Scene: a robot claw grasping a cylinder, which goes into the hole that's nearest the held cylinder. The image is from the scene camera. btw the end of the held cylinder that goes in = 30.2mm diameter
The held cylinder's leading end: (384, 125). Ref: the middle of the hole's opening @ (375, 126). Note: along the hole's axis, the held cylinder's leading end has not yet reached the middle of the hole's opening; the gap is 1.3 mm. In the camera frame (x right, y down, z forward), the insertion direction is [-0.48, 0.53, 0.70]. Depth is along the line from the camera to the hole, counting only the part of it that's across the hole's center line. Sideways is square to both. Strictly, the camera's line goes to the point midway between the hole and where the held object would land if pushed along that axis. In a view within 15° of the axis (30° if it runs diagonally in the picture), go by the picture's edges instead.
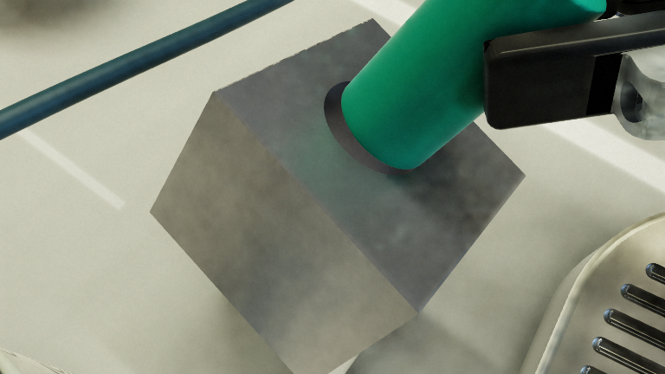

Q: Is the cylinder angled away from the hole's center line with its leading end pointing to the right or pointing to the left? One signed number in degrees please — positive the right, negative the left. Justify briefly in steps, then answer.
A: Leading end at (384, 125)
30 mm back along its center line: (457, 55)
If it were straight, that would be at (449, 51)
The difference has a component of 8.1 px to the right
At about 4.05 px/mm, that's 8.1 / 4.05 = 2.0 mm
Its back end leans asin(2.0 / 30) = 4° that way, so its leading end points to the left
So: -4
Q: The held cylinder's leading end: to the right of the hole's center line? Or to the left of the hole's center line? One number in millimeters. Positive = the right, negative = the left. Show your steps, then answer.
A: Leading end at (384, 125), hole at (375, 126)
Gap along the axis ≈ 1.3 mm
Pushed straight in, it lands at (381, 127)
Its miss has a component of 6.0 px to the right
Scale that way ≈ 3.55 px/mm
Offset = 6.0 / 3.55 = 1.7 mm
So: 1.7
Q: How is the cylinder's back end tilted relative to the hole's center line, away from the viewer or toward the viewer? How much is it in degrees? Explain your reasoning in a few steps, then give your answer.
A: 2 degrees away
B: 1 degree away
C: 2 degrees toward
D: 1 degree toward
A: Leading end at (384, 125)
30 mm back along its center line: (457, 55)
If it were straight, that would be at (449, 51)
The difference has a component of 2.6 px away from the viewer
At about 1.97 px/mm, that's 2.6 / 1.97 = 1.3 mm
Its back end leans asin(1.3 / 30) = 2° that way, so its leading end points toward the viewer
So: A
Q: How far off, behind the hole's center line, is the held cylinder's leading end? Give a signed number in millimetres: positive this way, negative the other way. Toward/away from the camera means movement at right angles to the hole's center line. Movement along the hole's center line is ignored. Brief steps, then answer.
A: Leading end at (384, 125), hole at (375, 126)
Gap along the axis ≈ 1.3 mm
Pushed straight in, it lands at (381, 127)
Its miss has a component of 3.4 px away from the viewer
Scale that way ≈ 2.17 px/mm
Offset = 3.4 / 2.17 = 1.6 mm
So: 1.6
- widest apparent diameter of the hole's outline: 116 px
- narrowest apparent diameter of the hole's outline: 71 px
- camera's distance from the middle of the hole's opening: 16.9 cm
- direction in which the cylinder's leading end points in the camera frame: [-0.55, 0.51, 0.67]
